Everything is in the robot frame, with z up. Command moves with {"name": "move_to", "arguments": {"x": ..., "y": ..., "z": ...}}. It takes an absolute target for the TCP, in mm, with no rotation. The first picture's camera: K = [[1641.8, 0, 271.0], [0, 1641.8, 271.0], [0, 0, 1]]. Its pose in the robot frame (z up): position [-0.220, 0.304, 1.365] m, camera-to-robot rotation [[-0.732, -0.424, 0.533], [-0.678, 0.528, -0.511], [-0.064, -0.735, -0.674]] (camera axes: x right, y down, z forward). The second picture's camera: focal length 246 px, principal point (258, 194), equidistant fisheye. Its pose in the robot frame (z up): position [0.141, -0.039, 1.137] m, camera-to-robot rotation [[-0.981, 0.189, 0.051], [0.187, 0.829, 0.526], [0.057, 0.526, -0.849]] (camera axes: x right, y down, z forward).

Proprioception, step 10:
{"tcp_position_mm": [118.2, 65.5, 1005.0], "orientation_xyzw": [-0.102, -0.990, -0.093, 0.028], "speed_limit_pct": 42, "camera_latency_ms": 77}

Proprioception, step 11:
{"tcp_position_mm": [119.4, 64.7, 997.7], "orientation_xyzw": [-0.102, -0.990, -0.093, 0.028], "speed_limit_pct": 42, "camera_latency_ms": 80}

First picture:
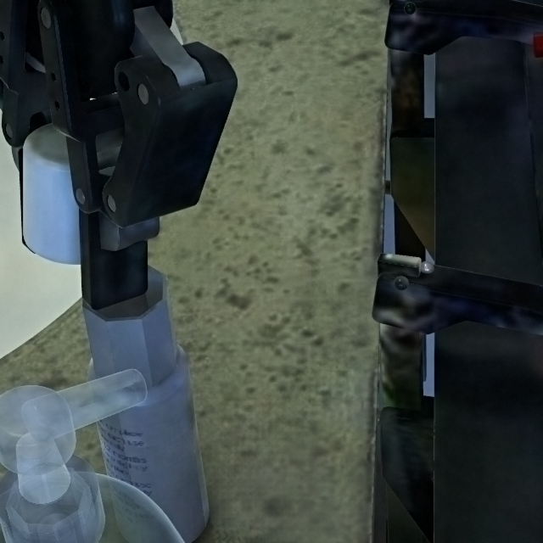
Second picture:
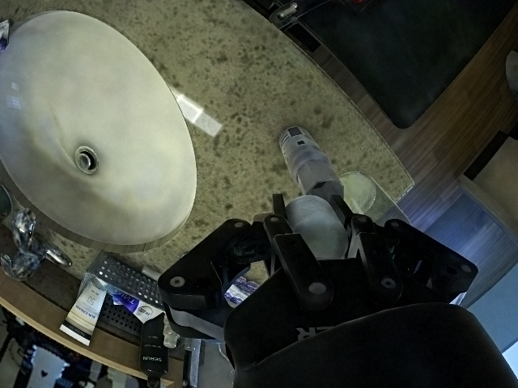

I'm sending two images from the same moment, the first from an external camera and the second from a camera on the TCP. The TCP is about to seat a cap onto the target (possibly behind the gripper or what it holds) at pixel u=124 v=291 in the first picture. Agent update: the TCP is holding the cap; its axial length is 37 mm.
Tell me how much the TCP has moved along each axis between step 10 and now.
[1.2, -0.8, -7.3]
